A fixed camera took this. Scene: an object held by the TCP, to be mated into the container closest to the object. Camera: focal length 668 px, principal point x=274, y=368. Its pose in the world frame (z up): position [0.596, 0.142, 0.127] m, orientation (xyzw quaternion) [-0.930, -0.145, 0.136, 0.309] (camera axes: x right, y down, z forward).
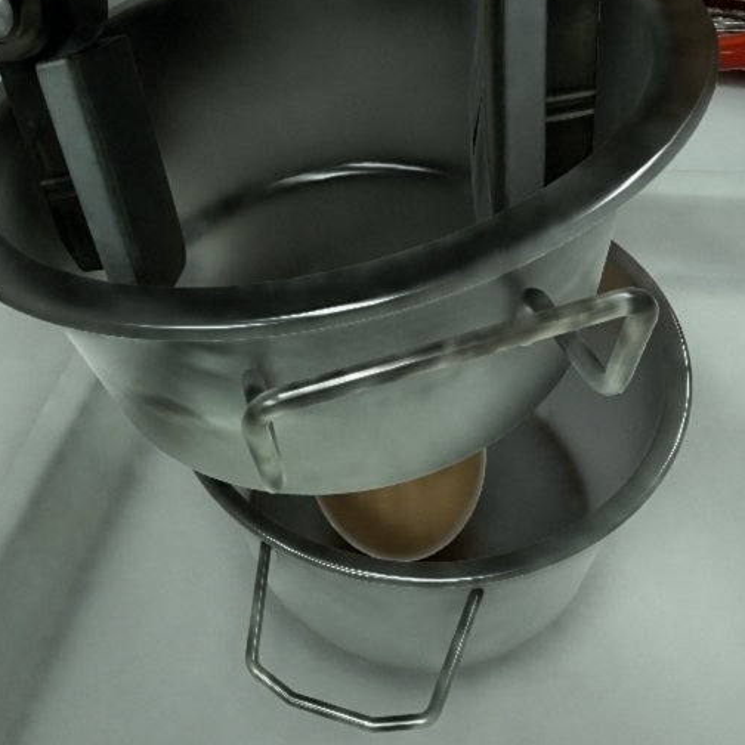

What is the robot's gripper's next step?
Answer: Swing the object's upper end 3 degrees right and 3 degrees toward the camera, pivoting on its leading end. Move the object 13.5 mm right and 1.6 mm toward the camera. Then guide it straight in.

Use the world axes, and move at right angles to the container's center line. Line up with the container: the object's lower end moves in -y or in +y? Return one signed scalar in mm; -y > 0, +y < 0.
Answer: -2.9

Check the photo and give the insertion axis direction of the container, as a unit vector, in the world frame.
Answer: [0.00, 0.00, -1.00]

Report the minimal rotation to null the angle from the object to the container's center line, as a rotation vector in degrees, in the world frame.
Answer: [2, 4, 0]

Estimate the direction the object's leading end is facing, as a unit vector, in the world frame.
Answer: [0.06, -0.04, -1.00]
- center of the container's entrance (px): x=409, y=338
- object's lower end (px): x=334, y=302
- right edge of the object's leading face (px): x=571, y=272
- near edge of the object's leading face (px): x=337, y=498
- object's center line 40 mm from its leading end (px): x=294, y=97
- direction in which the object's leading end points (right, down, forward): [0.21, 0.66, 0.73]
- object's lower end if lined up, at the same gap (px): x=409, y=302
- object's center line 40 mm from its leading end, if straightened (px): x=307, y=103
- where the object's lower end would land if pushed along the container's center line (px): x=339, y=337
